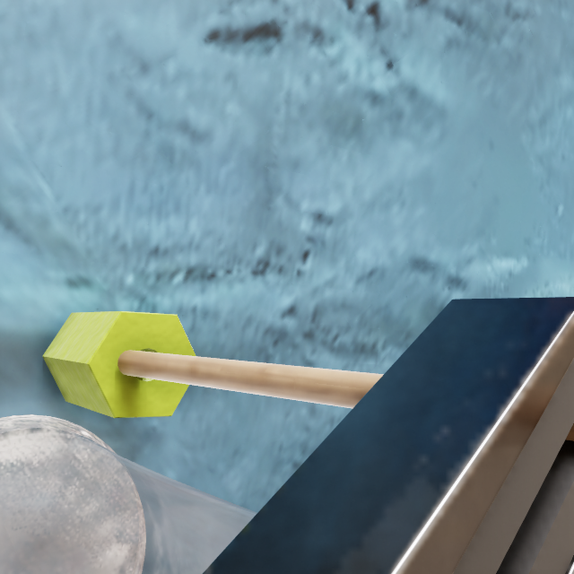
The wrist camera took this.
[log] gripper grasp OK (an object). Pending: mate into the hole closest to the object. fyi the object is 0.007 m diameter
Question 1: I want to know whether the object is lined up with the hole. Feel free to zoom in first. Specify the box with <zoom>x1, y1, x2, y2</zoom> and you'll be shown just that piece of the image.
<zoom>40, 270, 180, 410</zoom>
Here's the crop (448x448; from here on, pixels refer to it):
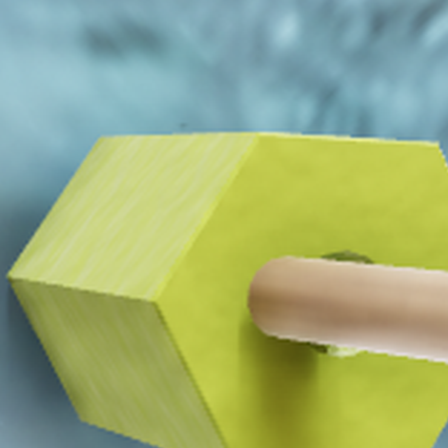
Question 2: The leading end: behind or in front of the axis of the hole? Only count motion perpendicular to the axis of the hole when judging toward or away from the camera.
In front
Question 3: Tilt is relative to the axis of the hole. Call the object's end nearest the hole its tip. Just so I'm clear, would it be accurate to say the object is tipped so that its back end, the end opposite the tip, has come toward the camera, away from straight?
No
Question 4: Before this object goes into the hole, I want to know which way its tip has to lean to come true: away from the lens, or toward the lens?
Away from the lens
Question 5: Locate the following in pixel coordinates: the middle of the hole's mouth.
(342,303)
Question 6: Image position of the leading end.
(280,296)
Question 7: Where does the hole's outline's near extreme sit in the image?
(292,296)
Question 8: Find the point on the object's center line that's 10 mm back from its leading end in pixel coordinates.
(340,303)
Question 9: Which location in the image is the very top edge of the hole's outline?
(351,250)
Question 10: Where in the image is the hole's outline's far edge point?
(391,310)
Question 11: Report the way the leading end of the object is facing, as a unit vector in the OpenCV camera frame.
[-0.67, 0.02, 0.74]
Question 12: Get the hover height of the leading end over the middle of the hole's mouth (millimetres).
0.7
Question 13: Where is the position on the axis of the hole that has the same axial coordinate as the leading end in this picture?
(346,304)
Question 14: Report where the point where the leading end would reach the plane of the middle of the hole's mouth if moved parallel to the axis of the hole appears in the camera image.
(277,296)
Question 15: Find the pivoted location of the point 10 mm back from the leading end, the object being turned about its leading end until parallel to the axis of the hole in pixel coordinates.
(324,302)
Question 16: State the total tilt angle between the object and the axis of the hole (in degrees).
8
